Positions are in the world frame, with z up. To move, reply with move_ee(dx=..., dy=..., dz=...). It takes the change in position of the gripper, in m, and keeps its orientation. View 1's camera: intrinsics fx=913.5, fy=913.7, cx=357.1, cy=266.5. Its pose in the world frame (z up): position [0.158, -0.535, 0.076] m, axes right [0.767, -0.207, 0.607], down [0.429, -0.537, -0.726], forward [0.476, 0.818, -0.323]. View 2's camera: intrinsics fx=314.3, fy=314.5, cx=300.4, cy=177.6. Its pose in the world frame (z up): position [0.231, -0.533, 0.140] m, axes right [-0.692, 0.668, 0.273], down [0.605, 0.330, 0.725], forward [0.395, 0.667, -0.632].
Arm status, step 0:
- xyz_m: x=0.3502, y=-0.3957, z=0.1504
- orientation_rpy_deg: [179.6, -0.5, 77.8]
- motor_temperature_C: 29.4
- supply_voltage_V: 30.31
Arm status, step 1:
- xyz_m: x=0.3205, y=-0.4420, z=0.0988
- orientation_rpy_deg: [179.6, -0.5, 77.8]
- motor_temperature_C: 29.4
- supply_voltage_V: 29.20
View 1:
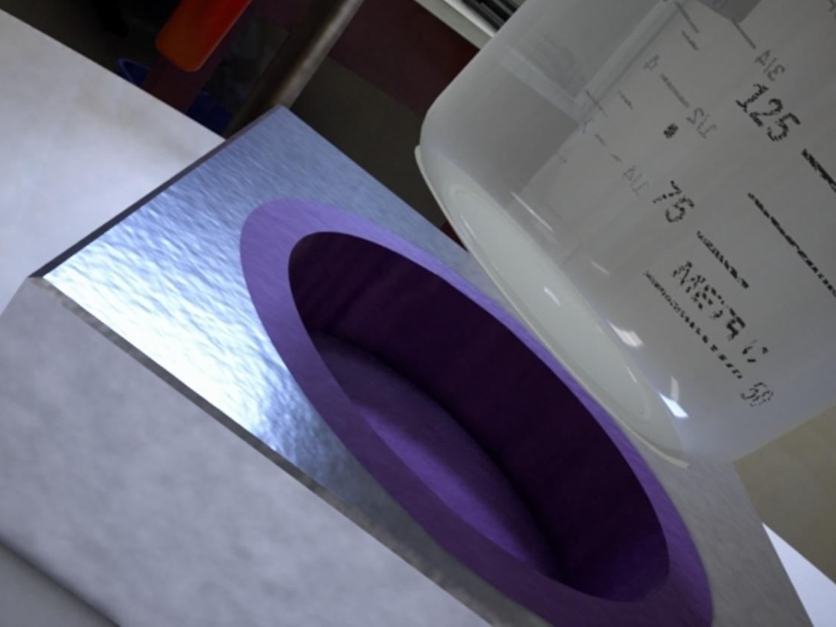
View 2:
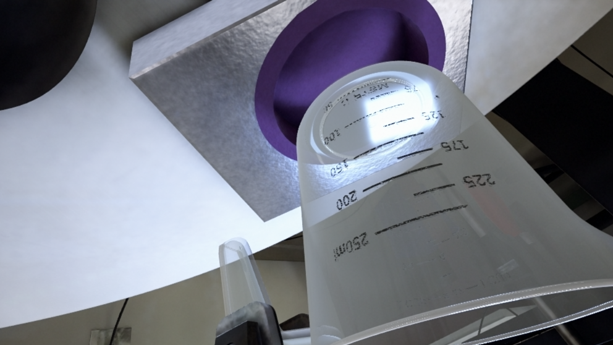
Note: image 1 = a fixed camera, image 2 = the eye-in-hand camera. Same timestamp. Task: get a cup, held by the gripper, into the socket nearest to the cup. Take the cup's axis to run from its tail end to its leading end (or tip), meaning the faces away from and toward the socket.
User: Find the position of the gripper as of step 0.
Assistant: x=0.3502, y=-0.3957, z=0.1504
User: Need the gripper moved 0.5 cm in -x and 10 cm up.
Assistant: move_ee(dx=-0.0050, dy=0.0000, dz=0.1000)
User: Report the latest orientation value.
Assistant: [179.6, -0.5, 77.8]
